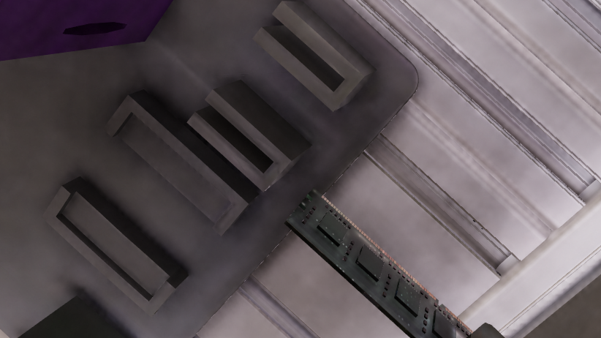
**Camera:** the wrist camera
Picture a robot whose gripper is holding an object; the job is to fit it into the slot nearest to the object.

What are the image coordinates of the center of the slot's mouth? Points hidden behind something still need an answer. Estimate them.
[97, 28]

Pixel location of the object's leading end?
[299, 203]

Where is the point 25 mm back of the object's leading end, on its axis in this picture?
[363, 259]

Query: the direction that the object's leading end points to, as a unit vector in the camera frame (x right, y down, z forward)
[-0.75, -0.66, 0.02]

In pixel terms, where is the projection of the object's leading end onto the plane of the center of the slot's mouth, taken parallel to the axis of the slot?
[96, 22]

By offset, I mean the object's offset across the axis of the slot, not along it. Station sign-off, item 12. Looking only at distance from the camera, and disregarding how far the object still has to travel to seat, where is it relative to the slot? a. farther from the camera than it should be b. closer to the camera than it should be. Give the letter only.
b

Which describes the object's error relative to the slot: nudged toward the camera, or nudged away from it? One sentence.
It's nudged toward the camera.

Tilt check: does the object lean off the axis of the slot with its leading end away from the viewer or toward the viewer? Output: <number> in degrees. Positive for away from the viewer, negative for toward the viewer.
-0.1
